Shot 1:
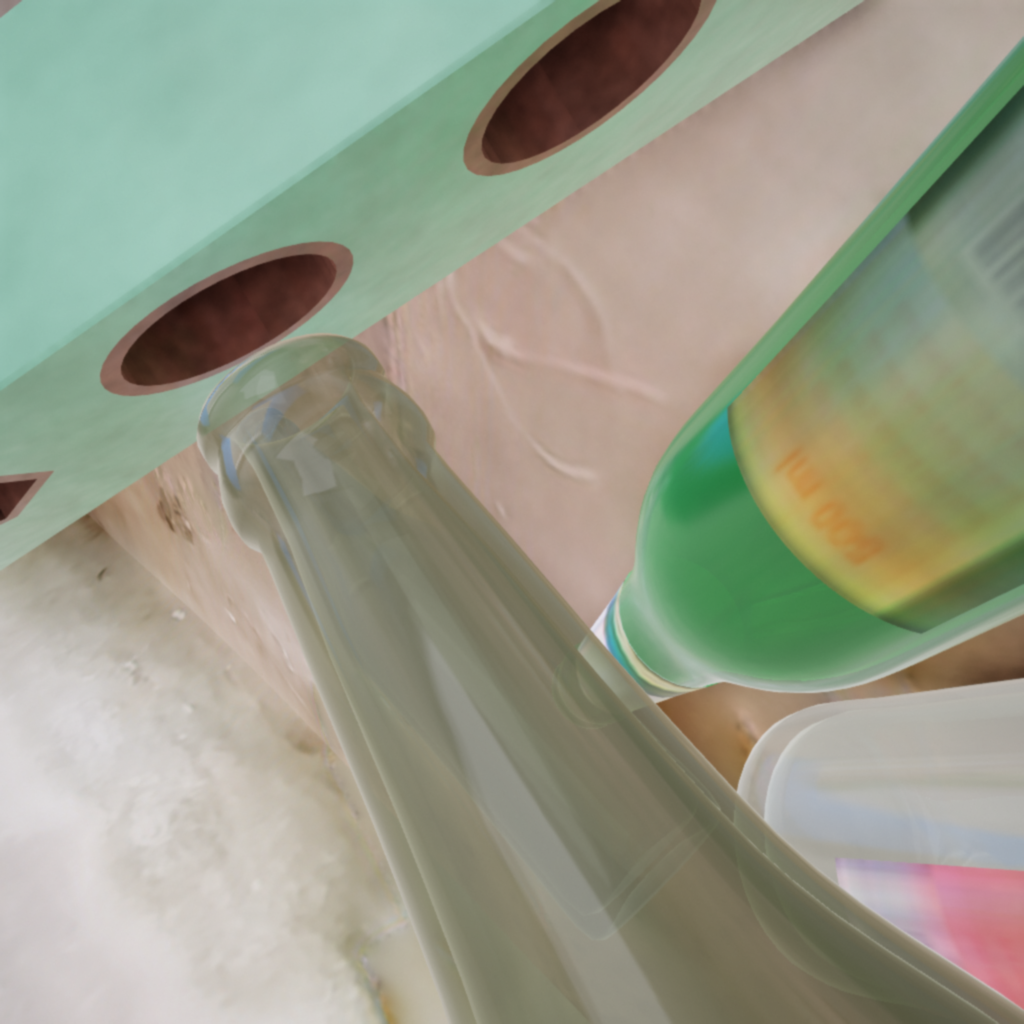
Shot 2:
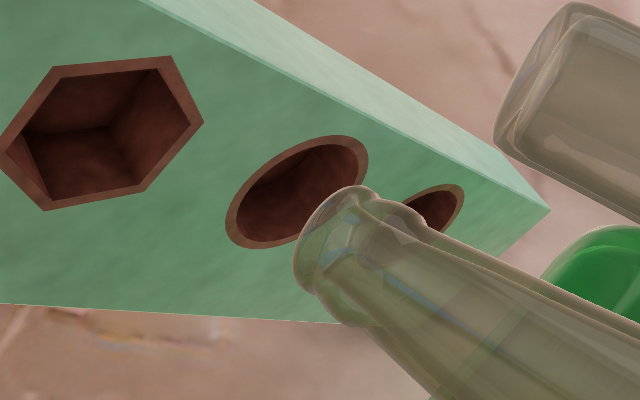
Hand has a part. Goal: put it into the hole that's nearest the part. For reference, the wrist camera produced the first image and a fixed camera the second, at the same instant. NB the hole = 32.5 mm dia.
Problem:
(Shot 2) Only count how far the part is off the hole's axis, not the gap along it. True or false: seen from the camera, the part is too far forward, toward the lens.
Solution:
False
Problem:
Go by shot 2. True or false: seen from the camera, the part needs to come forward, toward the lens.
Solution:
True
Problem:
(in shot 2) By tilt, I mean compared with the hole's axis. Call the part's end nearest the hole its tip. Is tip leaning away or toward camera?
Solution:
away
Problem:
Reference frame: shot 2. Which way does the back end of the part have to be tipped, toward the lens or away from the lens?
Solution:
Away from the lens
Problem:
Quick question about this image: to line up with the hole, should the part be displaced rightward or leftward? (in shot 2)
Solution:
It should be displaced leftward.
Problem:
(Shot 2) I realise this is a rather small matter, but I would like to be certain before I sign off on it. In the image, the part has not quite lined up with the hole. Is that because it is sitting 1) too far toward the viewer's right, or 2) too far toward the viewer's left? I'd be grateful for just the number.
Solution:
1
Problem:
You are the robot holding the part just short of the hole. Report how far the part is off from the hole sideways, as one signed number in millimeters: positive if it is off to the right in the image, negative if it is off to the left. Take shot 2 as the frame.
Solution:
+0.8 mm
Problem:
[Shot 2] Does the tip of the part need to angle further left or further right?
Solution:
Further right
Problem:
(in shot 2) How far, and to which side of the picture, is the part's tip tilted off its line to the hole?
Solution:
19.5° to the left
